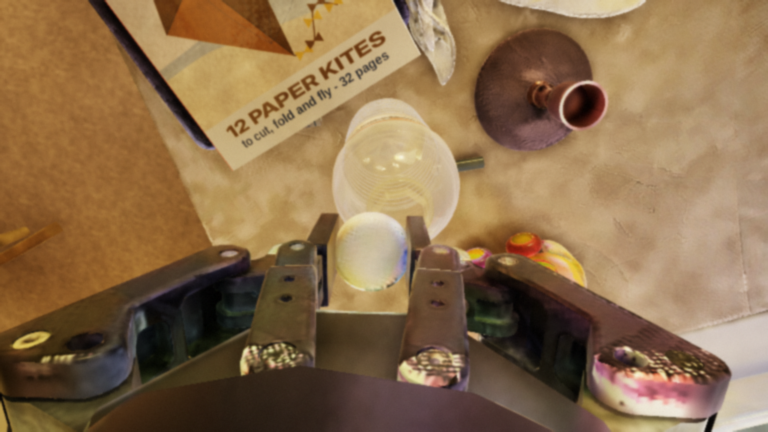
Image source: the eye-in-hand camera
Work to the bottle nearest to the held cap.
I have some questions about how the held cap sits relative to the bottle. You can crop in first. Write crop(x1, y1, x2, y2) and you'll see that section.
crop(300, 110, 520, 330)
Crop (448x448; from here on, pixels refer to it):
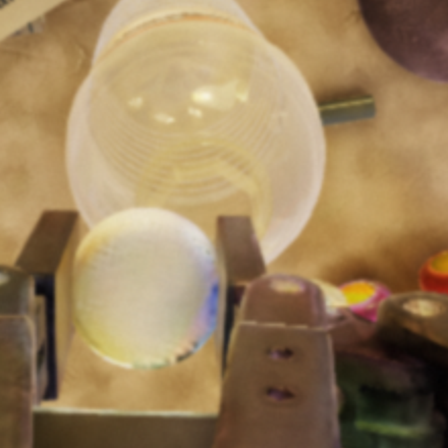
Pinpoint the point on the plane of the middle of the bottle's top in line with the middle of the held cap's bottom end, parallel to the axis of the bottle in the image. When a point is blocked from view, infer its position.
[146, 258]
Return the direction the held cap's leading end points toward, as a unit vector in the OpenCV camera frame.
[0.00, -0.23, 0.97]
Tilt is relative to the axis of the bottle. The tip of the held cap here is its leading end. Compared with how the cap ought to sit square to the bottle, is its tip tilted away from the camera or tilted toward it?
Away from the camera
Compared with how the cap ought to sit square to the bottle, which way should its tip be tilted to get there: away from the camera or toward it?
Toward it
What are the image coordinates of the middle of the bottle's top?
[207, 223]
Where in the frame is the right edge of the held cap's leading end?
[222, 274]
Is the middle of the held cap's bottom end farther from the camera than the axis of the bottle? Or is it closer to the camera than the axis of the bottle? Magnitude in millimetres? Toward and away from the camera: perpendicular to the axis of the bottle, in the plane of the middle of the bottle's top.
farther, 6 mm
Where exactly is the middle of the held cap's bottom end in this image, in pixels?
[146, 281]
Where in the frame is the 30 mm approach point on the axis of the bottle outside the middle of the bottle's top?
[219, 289]
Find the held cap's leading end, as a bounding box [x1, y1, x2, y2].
[70, 207, 222, 352]
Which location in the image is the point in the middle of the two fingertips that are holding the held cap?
[147, 261]
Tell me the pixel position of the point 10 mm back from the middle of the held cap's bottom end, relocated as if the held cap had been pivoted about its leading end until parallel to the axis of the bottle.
[146, 304]
